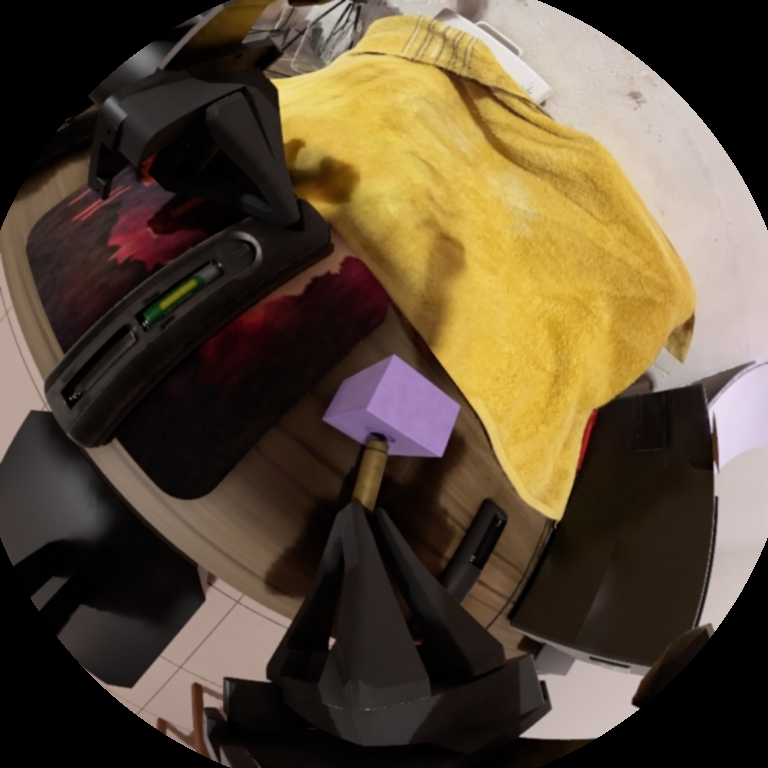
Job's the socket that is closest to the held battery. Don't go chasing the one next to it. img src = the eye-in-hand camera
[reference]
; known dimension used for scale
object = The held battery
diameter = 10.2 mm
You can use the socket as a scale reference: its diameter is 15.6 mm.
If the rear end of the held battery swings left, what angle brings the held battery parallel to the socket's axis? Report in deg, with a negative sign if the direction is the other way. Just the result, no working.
10
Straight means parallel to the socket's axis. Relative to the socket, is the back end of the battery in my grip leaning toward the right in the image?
Yes
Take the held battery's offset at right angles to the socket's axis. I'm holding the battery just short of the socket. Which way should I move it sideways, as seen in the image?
Left.
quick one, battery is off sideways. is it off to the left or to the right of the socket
to the right
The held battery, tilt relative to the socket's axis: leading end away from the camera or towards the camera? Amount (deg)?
0 degrees
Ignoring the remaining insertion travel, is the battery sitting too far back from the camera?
No.
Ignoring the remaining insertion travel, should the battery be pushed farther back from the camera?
Yes.
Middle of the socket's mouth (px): (380, 434)
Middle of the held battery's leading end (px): (379, 440)
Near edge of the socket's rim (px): (382, 430)
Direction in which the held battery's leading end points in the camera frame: [0.24, -0.88, 0.41]
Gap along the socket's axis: 4 mm
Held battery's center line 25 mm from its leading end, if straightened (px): (355, 490)
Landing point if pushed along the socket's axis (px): (382, 433)
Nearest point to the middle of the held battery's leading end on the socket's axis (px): (376, 441)
